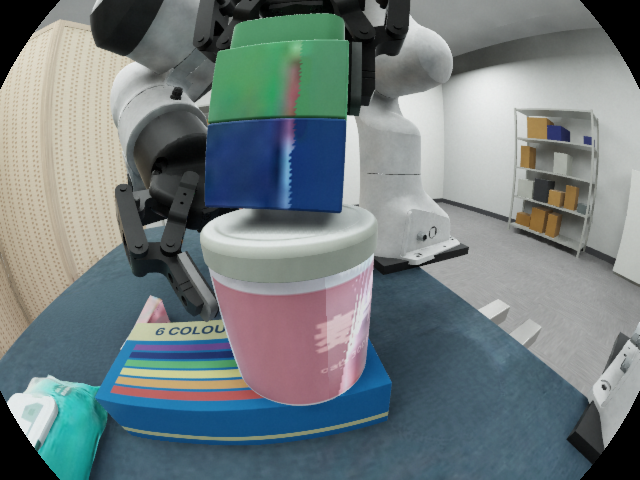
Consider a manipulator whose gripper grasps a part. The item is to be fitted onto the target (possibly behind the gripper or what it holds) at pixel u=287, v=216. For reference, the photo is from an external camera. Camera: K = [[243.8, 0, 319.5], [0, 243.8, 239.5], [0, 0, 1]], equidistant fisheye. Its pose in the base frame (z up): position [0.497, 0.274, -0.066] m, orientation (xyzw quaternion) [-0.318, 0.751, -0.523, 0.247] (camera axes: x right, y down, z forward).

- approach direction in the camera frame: [0.04, 0.94, 0.33]
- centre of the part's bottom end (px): (284, 203)
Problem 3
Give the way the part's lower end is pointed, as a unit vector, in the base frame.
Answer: [-0.02, 0.14, -0.99]
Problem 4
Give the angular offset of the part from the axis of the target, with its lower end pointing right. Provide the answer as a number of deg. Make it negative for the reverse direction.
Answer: -6
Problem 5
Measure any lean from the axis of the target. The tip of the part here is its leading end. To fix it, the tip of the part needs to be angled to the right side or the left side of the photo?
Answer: It needs to be angled to the right side.
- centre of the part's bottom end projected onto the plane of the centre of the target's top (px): (285, 216)
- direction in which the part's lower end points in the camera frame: [-0.05, 0.97, 0.23]
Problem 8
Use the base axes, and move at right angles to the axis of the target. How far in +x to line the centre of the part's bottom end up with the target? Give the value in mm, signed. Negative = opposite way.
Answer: -1.3
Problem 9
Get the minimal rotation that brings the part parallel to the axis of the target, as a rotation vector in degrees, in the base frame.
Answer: [-8, -1, 0]
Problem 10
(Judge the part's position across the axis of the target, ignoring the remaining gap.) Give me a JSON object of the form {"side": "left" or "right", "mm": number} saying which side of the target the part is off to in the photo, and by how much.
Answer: {"side": "left", "mm": 1.1}
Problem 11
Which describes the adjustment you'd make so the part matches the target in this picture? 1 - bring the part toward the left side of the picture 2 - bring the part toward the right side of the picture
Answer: 2
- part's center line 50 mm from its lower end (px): (289, 111)
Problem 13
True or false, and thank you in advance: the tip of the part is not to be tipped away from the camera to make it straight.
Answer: False
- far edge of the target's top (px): (286, 201)
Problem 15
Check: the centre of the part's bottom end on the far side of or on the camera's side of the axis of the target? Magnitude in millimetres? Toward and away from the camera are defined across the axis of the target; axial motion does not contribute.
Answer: Unclear from this view: probably between 2.0 mm to the camera's side and 9.0 mm to the far side. A closer look or another angle would help.
